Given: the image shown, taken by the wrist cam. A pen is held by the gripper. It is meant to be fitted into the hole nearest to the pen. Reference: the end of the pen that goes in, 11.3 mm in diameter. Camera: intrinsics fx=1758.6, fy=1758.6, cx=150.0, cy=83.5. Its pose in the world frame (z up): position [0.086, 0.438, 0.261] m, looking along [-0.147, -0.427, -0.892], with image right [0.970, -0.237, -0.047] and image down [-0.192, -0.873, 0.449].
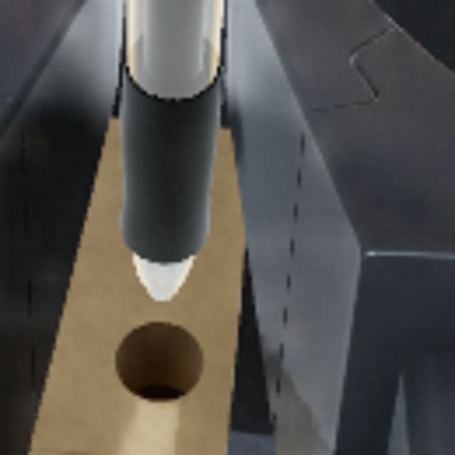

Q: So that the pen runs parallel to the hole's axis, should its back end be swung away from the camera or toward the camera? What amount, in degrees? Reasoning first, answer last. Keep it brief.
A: Leading end at (161,288)
50 mm back along its center line: (170,87)
If it were straight, that would be at (167,68)
The difference has a component of 17.9 px toward the camera
At about 7.21 px/mm, that's 17.9 / 7.21 = 2.5 mm
Its back end leans asin(2.5 / 50) = 3° that way, so its leading end points away from the camera
So: Away, 3°

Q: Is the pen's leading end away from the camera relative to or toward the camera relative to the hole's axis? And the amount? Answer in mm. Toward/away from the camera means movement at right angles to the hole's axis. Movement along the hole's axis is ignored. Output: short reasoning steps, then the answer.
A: Leading end at (161,288), hole at (159,361)
Gap along the axis ≈ 21.2 mm
Pushed straight in, it lands at (159,360)
Its miss has a component of 0.3 px away from the camera
Scale that way ≈ 6.22 px/mm
Offset = 0.3 / 6.22 = 0.0 mm
So: 0.0 mm

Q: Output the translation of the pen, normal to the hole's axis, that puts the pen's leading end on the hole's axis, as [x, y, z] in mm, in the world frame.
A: [0.0, 0.0, 0.0]

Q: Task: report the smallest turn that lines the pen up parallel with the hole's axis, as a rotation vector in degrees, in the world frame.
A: [-3, 1, 0]
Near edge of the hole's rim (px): (158,402)
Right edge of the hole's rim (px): (204,362)
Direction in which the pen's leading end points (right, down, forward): [-0.02, 0.55, 0.84]
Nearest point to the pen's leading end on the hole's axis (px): (161,289)
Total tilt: 3°
